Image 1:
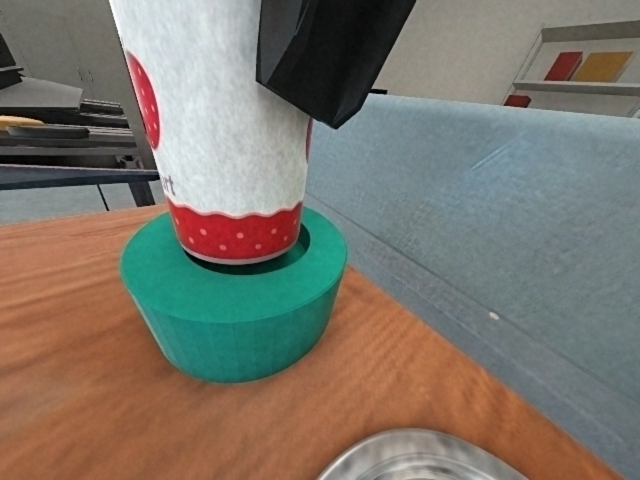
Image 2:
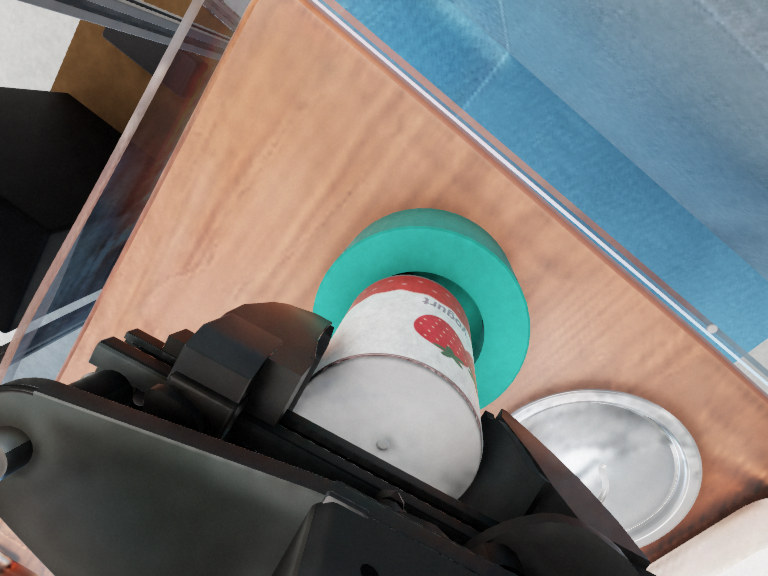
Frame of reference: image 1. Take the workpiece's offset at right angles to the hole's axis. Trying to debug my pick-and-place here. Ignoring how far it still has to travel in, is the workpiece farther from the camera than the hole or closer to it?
Farther

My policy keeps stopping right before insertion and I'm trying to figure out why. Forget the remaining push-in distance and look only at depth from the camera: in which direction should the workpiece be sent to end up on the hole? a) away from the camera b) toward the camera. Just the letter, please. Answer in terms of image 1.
b

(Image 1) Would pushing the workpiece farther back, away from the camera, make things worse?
Yes

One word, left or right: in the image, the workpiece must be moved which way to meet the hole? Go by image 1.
right

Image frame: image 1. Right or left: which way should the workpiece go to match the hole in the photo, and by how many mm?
Right, 2.9 mm
